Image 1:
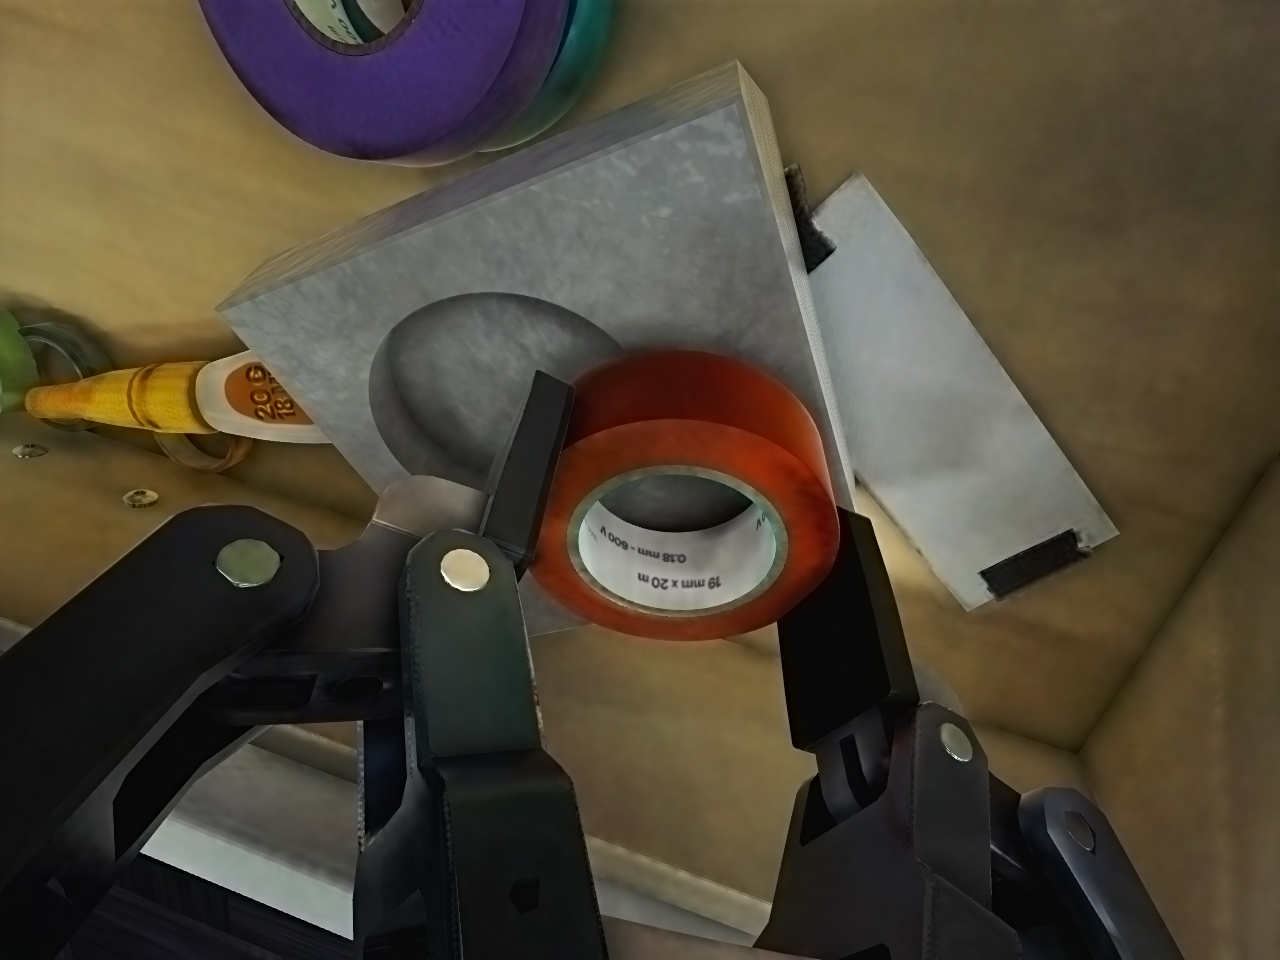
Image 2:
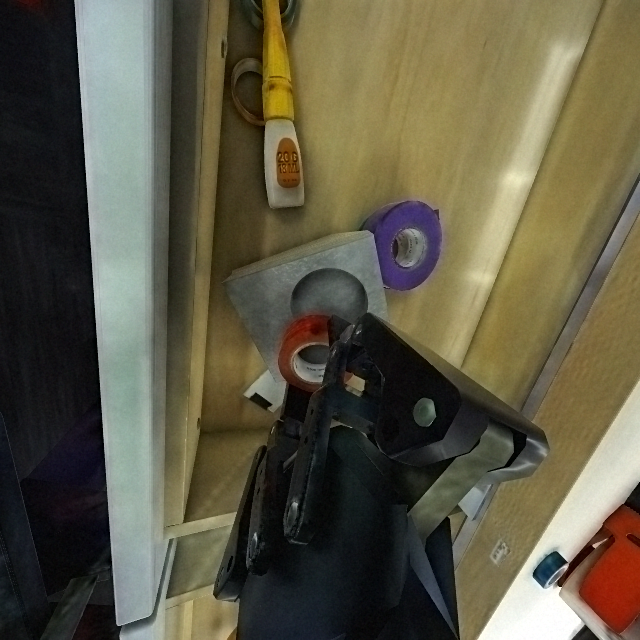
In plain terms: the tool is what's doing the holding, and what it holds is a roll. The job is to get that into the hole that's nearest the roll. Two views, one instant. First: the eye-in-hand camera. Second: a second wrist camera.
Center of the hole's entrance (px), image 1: (516, 424)
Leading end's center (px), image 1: (675, 472)
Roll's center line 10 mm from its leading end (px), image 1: (674, 510)
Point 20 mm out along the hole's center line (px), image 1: (492, 500)
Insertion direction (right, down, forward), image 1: [0.07, -0.68, 0.73]
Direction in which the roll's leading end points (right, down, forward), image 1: [0.05, -0.67, 0.74]
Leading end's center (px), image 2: (317, 346)
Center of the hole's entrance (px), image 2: (328, 307)
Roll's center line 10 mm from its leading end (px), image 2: (317, 355)
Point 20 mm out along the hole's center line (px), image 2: (329, 321)
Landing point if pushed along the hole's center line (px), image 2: (317, 342)
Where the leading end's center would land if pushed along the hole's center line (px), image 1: (676, 453)
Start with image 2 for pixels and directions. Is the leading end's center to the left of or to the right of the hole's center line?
Left
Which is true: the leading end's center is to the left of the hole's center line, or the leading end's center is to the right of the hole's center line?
Left
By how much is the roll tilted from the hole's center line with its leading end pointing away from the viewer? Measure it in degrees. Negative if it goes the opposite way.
-0.9
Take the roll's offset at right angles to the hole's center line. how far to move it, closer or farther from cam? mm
closer, 29.0 mm
